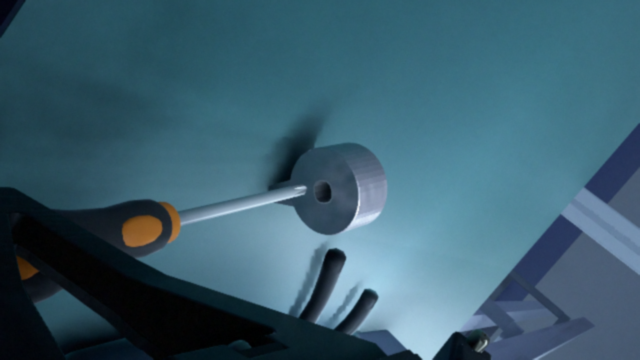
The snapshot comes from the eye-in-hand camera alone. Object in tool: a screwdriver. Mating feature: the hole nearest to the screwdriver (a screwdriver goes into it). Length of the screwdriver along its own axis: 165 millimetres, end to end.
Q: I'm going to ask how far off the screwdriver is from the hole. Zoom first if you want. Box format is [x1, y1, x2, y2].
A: [230, 120, 340, 230]
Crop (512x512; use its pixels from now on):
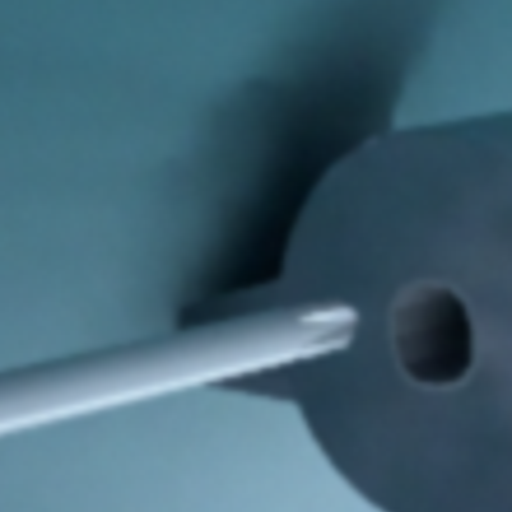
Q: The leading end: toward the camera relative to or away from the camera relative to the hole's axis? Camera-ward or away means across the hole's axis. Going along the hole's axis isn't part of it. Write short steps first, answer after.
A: Leading end at (351, 319), hole at (432, 335)
Gap along the axis ≈ 1.9 mm
Pushed straight in, it lands at (366, 315)
Its miss has a component of 59.8 px away from the camera
Scale that way ≈ 9.44 px/mm
Offset = 59.8 / 9.44 = 6.3 mm
Answer: away
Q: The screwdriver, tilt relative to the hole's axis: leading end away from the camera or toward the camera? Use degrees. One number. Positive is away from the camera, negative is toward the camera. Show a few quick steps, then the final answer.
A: Leading end at (351, 319)
30 mm back along its center line: (151, 366)
If it were straight, that would be at (91, 382)
The difference has a component of 56.6 px toward the camera
At about 9.65 px/mm, that's 56.6 / 9.65 = 5.9 mm
Its tail end leans asin(5.9 / 30) = 11° that way, so its leading end points away from the camera
Answer: +11
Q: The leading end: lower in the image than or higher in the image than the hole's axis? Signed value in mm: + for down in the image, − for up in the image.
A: -2.8
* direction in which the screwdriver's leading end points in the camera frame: [0.47, -0.10, 0.88]
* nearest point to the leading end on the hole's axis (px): (417, 338)
